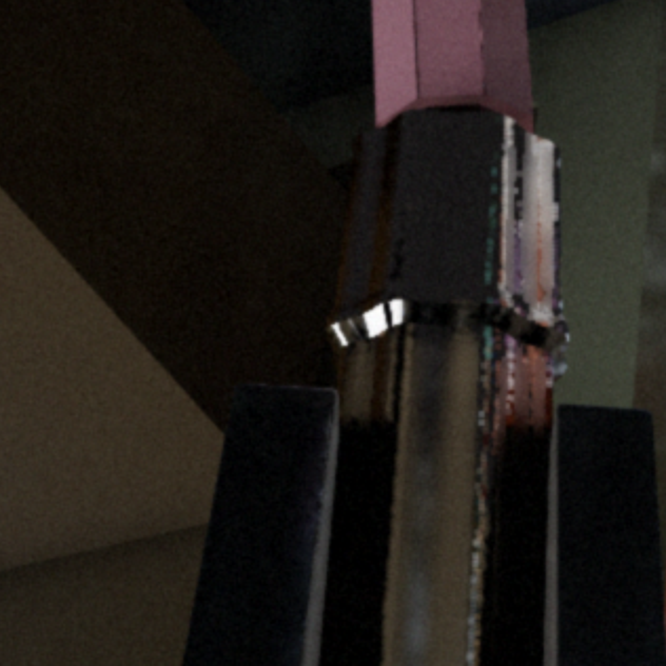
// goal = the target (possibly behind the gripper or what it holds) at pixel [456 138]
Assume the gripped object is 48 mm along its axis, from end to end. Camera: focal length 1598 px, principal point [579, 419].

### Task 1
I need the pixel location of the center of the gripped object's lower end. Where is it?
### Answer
[456, 165]

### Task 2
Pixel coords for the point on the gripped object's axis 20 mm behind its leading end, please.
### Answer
[446, 402]

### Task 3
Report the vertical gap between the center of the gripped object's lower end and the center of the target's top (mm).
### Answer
4.8

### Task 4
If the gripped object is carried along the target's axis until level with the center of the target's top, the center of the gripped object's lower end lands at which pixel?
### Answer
[454, 113]

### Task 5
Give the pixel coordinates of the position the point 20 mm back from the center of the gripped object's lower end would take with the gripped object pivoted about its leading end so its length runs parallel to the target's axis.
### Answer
[469, 403]

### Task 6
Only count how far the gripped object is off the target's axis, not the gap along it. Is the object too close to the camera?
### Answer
Yes.

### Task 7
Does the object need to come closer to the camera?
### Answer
No.

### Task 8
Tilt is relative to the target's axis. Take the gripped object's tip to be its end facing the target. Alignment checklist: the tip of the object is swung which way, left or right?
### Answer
right
